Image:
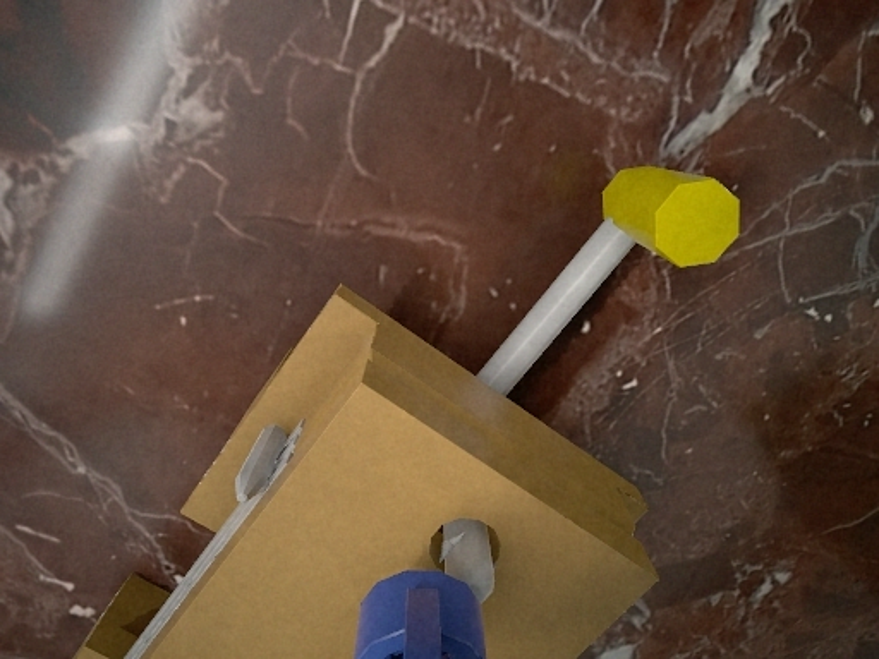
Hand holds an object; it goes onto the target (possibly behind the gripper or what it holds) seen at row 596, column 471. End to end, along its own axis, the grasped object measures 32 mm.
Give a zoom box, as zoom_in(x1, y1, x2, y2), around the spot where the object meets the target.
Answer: zoom_in(270, 419, 510, 659)
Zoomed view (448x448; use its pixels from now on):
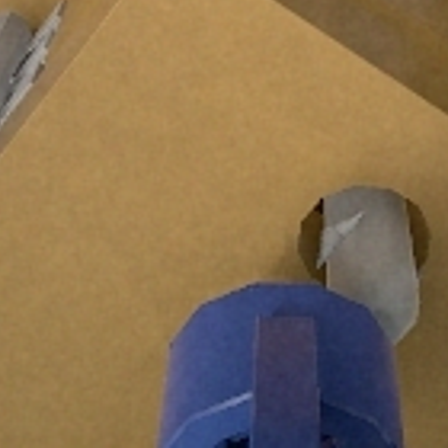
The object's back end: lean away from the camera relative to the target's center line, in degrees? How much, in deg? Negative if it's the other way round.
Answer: 5
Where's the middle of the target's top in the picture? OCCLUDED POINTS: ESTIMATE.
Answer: [375, 330]
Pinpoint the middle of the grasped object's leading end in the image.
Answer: [281, 361]
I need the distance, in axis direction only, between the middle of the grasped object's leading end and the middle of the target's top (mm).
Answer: 3.6 mm
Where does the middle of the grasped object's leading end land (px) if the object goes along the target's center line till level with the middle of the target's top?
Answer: [282, 333]
